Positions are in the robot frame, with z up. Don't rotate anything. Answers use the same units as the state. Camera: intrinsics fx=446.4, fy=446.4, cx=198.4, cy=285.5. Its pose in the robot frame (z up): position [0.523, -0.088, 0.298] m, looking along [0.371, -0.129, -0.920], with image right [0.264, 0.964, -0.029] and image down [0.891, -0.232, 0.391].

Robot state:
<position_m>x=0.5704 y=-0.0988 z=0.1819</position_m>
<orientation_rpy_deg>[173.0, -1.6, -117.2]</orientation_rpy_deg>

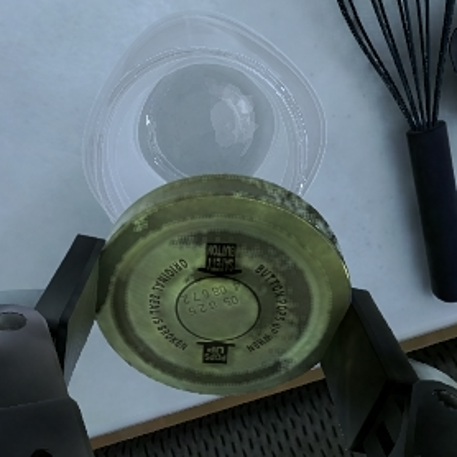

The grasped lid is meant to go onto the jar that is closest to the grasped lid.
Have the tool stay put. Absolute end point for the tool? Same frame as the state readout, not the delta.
x=0.5704 y=-0.0988 z=0.1819
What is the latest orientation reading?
[173.0, -1.6, -117.2]
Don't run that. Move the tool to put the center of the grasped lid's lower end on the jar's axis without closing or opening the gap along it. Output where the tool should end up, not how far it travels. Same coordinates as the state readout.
x=0.5404 y=-0.0968 z=0.1819
